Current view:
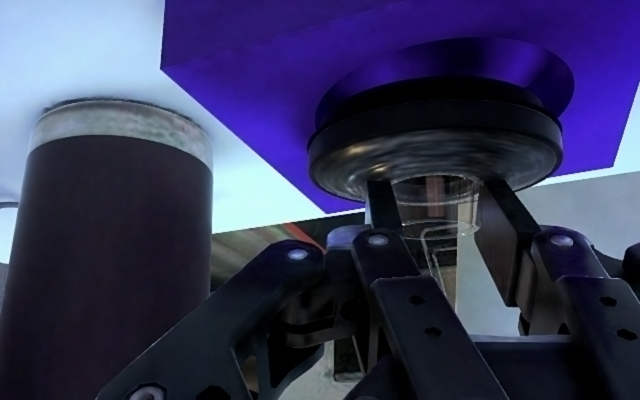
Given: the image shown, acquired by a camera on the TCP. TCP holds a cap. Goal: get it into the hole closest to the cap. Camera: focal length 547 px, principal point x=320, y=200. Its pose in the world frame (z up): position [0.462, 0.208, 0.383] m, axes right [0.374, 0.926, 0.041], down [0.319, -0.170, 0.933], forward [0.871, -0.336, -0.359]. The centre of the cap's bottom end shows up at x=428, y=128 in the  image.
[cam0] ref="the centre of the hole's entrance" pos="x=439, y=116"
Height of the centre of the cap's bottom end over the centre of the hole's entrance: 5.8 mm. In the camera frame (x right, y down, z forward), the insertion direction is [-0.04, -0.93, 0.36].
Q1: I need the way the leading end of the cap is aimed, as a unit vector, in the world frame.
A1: [-0.07, 0.07, -1.00]
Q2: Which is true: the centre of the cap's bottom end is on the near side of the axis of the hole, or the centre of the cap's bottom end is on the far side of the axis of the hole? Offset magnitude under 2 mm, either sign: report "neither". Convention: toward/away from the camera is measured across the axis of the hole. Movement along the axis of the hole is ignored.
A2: Near side
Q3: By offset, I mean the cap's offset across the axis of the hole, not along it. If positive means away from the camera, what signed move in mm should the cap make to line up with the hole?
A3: +3.6 mm
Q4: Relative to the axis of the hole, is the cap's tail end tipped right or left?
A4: Left
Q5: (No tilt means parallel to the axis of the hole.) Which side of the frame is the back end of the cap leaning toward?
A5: Left
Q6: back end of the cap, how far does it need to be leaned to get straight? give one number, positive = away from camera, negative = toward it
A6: -4°
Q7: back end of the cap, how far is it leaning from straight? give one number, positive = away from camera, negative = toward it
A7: +4°
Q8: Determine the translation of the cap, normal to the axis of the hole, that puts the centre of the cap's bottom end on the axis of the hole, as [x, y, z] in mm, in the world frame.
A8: [4.1, 3.5, 0.0]
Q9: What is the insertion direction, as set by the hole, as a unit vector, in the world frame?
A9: [0.00, 0.00, -1.00]
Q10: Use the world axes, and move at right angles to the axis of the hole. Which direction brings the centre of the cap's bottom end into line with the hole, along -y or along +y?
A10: +y
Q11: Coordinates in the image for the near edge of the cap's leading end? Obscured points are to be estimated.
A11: x=419, y=77
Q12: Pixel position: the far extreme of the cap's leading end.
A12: x=434, y=164
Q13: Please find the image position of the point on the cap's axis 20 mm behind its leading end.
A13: x=431, y=188
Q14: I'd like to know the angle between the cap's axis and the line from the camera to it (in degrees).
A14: 67
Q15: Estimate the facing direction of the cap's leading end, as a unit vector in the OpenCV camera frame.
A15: [0.00, -0.96, 0.27]
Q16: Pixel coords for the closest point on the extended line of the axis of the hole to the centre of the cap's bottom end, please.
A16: x=441, y=132
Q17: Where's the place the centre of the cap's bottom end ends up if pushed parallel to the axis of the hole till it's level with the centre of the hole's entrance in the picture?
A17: x=426, y=113
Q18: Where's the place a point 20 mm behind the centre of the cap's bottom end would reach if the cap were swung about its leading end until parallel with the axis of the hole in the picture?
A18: x=435, y=186
